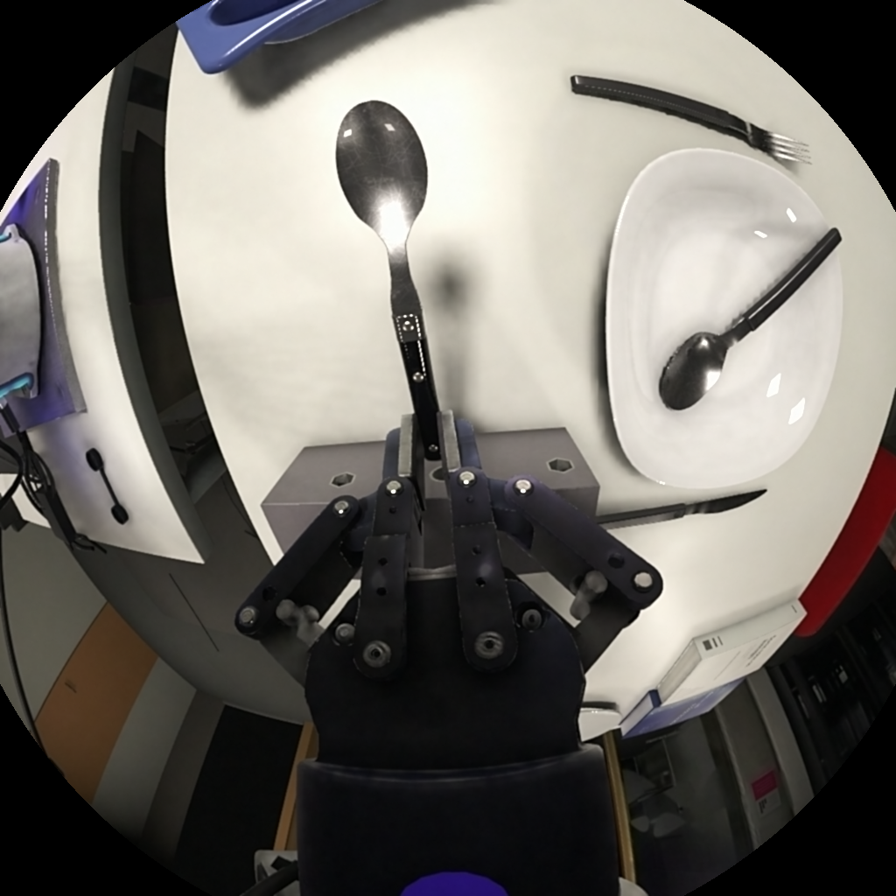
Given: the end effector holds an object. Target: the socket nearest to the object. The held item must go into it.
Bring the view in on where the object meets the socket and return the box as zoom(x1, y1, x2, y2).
zoom(330, 350, 510, 530)
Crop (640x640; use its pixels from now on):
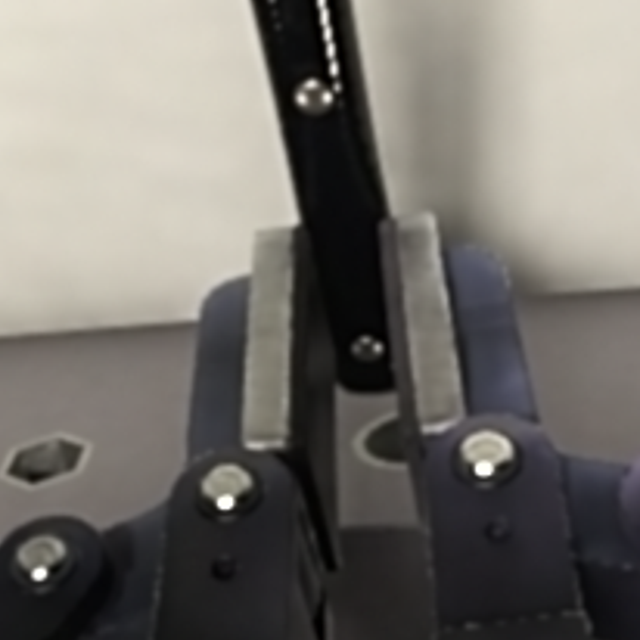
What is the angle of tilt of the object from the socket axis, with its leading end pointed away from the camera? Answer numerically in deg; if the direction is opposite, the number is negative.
19
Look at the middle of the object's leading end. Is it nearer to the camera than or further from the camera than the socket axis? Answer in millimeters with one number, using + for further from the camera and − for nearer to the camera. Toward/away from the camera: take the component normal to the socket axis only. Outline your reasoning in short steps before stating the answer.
Leading end at (380, 387), socket at (423, 438)
Gap along the axis ≈ 11.6 mm
Pushed straight in, it lands at (389, 457)
Its miss has a component of 15.5 px nearer to the camera
Scale that way ≈ 3.68 px/mm
Offset = 15.5 / 3.68 = 4.2 mm
Final answer: -4.2
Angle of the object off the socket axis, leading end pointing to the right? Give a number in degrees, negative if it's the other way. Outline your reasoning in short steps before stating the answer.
Leading end at (380, 387)
50 mm back along its center line: (319, 91)
If it were straight, that would be at (335, 34)
The difference has a component of 18.8 px to the left
At about 8.55 px/mm, that's 18.8 / 8.55 = 2.2 mm
Its rear end leans asin(2.2 / 50) = 3° that way, so its leading end points to the right
Final answer: 3
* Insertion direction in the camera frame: [0.10, 0.88, 0.46]
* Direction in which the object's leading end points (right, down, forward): [0.11, 0.68, 0.72]
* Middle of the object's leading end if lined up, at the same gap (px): (415, 368)
